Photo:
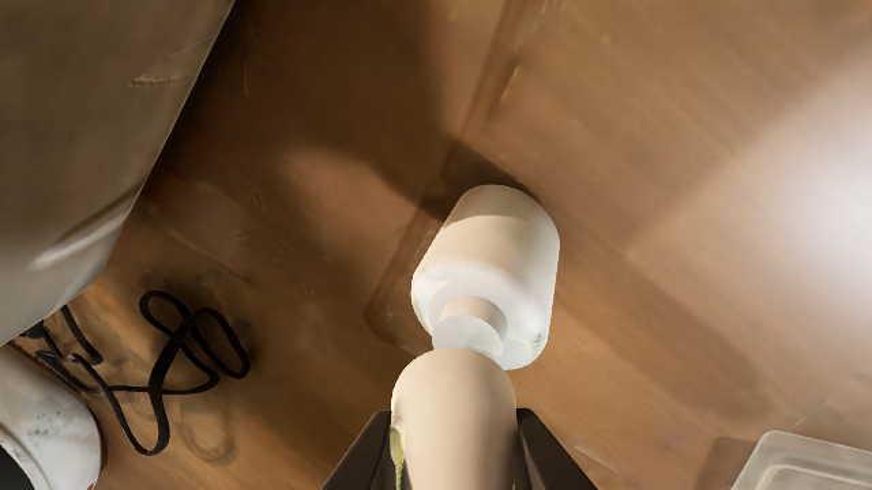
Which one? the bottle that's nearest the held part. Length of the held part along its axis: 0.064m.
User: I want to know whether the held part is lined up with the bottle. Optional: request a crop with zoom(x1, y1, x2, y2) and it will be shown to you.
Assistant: zoom(350, 210, 630, 490)
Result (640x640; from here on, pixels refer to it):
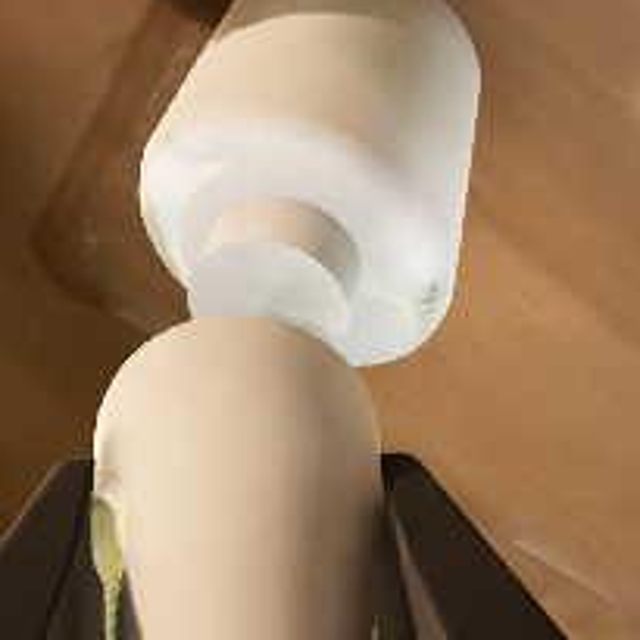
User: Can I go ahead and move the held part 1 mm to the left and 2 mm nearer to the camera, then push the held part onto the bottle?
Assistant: No. Tilt the held part's rear end 11 degrees to the left and 10 degrees further from the camera, pivoting on its leading end. Then make that move, and guide it straight on.
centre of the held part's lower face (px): [237, 431]
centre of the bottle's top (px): [267, 308]
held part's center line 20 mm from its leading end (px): [236, 594]
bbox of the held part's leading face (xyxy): [98, 312, 376, 541]
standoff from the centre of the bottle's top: 14 mm
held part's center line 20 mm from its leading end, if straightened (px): [175, 613]
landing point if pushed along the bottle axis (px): [271, 331]
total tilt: 15 degrees
